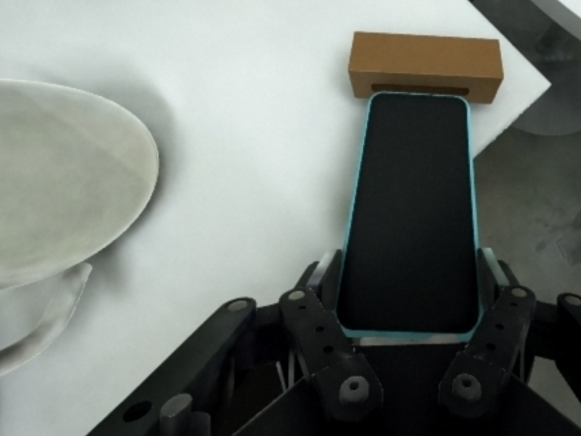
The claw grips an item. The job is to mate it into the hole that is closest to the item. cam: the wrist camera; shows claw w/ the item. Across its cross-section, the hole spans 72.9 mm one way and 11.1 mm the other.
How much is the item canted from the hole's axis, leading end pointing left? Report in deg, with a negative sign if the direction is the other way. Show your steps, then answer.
Leading end at [419, 95]
50 mm back along its center line: [416, 158]
If it were straight, that would be at [417, 161]
The difference has a component of 1.4 px left
At about 1.57 px/mm, that's 1.4 / 1.57 = 0.9 mm
Its tail end leans asin(0.9 / 50) = 1° that way, so its leading end points right
=> -1
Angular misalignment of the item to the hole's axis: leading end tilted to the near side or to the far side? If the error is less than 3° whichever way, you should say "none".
far side
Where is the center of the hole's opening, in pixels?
[420, 89]
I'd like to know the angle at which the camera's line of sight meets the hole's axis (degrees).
56
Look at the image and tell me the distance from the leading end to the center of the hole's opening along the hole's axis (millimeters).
7.4
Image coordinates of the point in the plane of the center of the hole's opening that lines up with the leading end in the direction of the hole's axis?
[419, 87]
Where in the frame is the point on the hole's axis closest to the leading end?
[420, 98]
